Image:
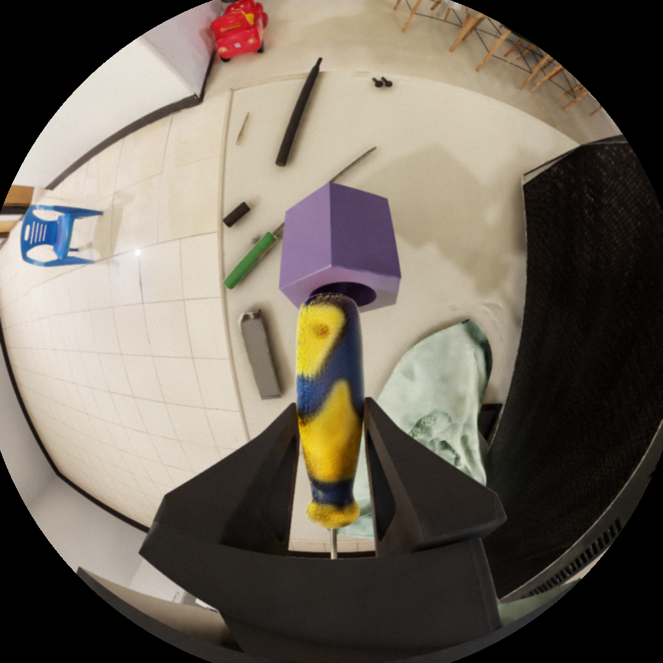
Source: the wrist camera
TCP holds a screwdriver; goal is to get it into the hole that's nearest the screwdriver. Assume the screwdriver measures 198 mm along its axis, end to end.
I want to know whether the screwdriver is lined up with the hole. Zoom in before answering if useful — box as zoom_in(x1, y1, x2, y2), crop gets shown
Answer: zoom_in(100, 200, 460, 560)
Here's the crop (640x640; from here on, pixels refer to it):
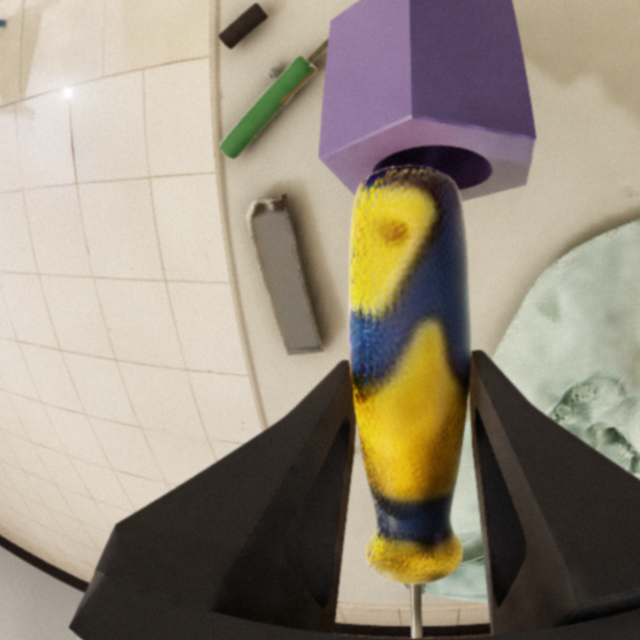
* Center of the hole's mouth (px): (432, 172)
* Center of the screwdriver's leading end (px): (407, 174)
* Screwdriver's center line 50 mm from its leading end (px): (411, 367)
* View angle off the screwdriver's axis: 72°
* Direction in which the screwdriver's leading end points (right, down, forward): [-0.02, -0.98, 0.17]
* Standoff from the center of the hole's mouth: 1.3 mm
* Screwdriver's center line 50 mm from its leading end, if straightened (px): (410, 369)
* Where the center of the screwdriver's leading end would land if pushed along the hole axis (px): (407, 169)

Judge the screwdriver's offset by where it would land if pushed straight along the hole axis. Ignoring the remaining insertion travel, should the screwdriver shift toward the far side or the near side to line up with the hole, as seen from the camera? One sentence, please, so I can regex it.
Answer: It should shift toward the far side.

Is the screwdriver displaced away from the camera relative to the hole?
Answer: No

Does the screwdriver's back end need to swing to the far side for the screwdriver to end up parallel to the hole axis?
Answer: No

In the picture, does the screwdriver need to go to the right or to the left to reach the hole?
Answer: It needs to go to the right.
